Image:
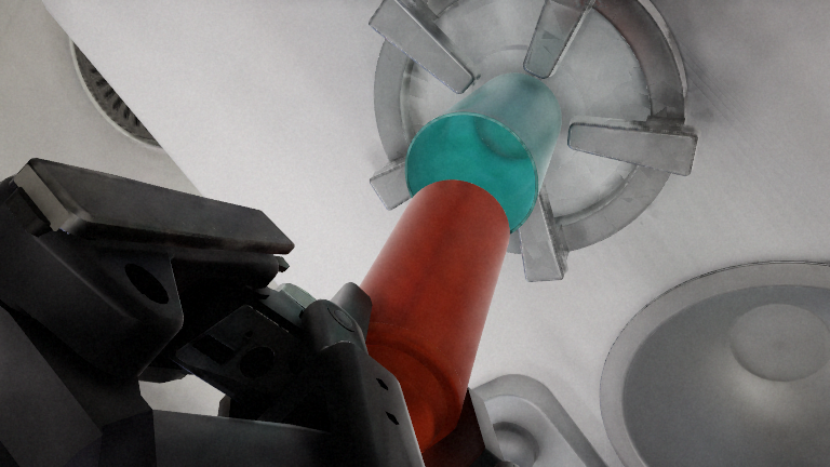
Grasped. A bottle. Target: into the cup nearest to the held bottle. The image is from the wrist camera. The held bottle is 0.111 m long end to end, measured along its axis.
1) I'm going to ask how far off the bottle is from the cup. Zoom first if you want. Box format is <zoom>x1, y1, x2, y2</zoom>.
<zoom>260, 77, 650, 467</zoom>
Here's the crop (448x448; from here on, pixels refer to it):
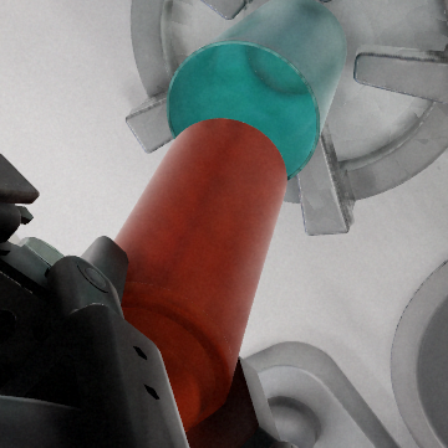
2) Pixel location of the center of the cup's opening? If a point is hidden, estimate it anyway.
[240, 118]
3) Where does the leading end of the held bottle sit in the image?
[225, 175]
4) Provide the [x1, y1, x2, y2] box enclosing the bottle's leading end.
[165, 117, 287, 229]
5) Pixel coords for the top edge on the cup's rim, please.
[243, 44]
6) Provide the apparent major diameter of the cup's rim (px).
154
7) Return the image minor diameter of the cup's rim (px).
135
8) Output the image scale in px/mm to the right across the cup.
3.3
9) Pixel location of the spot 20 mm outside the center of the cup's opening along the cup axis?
[219, 145]
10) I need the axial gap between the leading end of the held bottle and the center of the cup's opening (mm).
22.2
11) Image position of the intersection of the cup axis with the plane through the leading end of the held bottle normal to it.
[216, 149]
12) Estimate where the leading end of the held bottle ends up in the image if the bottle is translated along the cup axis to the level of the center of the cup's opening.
[248, 142]
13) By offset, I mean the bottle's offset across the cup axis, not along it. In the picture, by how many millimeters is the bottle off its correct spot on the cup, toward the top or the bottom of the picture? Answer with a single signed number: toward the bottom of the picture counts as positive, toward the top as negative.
+7.7 mm
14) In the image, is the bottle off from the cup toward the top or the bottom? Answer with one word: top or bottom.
bottom
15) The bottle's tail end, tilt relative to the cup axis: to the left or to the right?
Right
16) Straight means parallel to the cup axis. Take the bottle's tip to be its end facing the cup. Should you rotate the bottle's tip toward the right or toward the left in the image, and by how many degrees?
Toward the right, 7°
